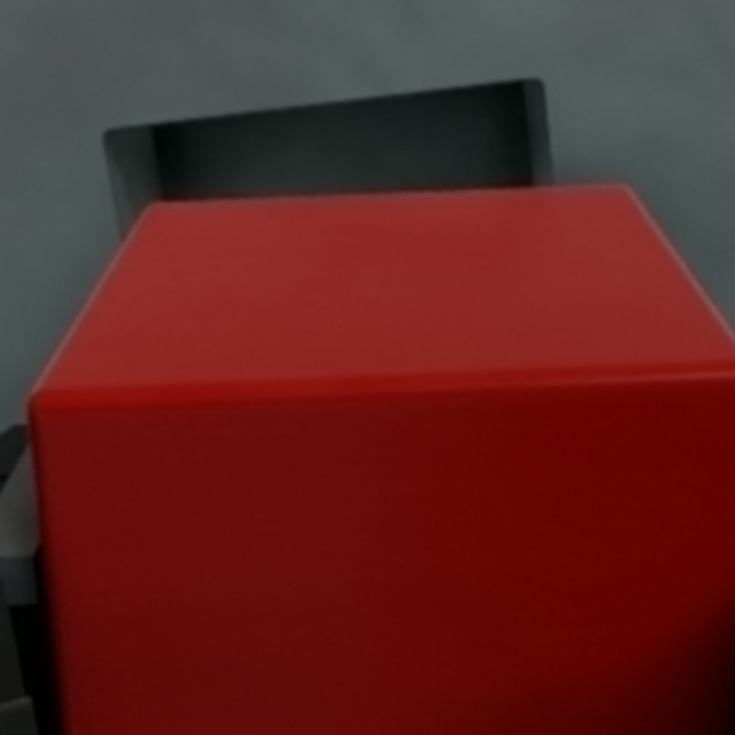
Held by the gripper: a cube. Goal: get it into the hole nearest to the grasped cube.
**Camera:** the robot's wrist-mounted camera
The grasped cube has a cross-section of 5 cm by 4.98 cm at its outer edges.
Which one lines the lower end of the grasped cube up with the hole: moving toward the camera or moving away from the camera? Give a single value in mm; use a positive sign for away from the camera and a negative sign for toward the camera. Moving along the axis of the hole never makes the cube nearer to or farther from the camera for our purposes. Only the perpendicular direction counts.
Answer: -3.0
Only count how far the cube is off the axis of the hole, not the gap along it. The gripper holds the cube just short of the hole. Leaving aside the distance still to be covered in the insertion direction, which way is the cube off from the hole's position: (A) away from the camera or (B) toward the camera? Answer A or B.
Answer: A
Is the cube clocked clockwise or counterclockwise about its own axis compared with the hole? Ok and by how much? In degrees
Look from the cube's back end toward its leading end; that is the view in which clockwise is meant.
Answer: 4.9° clockwise
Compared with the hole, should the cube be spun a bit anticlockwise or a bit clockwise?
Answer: anticlockwise
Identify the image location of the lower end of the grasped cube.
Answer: [397, 415]
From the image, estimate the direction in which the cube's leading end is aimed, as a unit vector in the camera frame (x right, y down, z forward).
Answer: [-0.04, -0.25, 0.97]
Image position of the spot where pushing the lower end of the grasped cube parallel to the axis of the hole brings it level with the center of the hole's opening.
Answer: [395, 334]
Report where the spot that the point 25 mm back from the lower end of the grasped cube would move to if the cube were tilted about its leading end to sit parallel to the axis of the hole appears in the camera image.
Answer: [400, 531]
